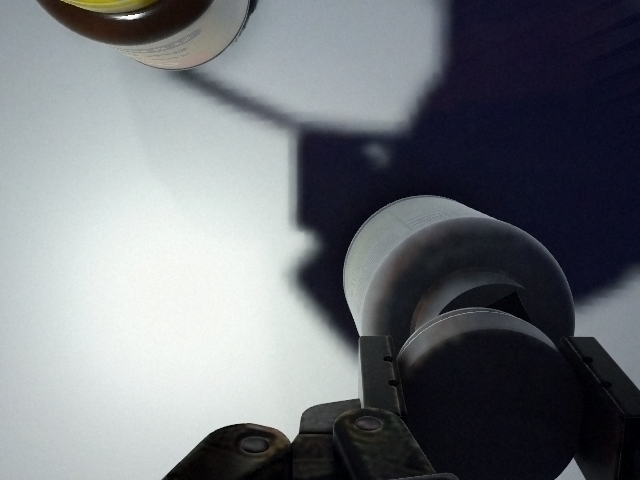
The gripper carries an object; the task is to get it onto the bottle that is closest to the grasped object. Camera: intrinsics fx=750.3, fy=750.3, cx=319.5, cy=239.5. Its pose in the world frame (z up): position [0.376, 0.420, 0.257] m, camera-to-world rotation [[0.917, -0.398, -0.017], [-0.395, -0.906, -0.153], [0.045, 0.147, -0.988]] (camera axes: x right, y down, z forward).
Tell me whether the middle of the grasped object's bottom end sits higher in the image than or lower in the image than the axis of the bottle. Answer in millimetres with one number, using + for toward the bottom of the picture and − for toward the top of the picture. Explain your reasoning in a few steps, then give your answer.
Leading end at x=472, y=384, bottle at x=494, y=352
Gap along the axis ≈ 5.5 mm
Pushed straight on, it lands at x=466, y=376
Its miss has a component of 24.1 px toward the bottom of the picture
Scale that way ≈ 4.23 px/mm
Offset = 24.1 / 4.23 = 5.7 mm
Answer: +5.7

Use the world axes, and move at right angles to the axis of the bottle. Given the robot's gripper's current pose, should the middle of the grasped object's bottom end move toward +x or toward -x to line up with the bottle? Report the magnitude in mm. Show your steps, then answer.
Move to the right ≈ 6.3 mm, along [0.92, -0.40, 0.00]
Move toward the bottom of the picture ≈ -5.7 mm, along [-0.40, -0.92, 0.00]
x: 6.3 × 0.92 + -5.7 × -0.4 = 8.1 mm
Answer: +x, 8.1 mm

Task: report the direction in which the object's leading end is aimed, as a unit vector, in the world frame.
[0.10, 0.07, -0.99]

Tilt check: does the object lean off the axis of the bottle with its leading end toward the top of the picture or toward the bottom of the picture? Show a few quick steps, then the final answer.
Leading end at x=472, y=384
10 mm back along its center line: x=481, y=405
If it were straight, that would be at x=484, y=400
The difference has a component of 4.9 px toward the bottom of the picture
At about 4.6 px/mm, that's 4.9 / 4.6 = 1.1 mm
Its back end leans asin(1.1 / 10) = 6° that way, so its leading end points toward the top of the picture
Answer: up

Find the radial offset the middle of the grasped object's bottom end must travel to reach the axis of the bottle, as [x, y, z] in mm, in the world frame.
[8.0, 2.7, 0.0]
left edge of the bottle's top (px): x=424, y=353
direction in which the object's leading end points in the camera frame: [0.02, -0.25, 0.97]
